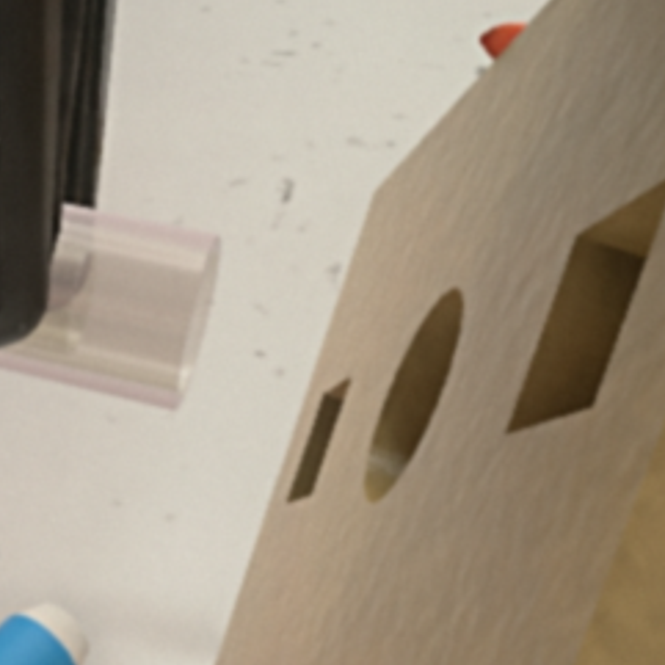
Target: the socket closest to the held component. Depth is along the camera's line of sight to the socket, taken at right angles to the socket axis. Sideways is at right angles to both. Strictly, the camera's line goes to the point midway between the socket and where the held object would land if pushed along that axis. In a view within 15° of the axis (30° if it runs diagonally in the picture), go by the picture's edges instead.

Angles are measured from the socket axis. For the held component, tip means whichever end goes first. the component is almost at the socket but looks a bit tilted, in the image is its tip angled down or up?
its tip is angled up.
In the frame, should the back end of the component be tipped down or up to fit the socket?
up
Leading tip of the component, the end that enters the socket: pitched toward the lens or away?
Toward the lens
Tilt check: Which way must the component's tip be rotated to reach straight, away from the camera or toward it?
The tip must be rotated 10° away from the camera.
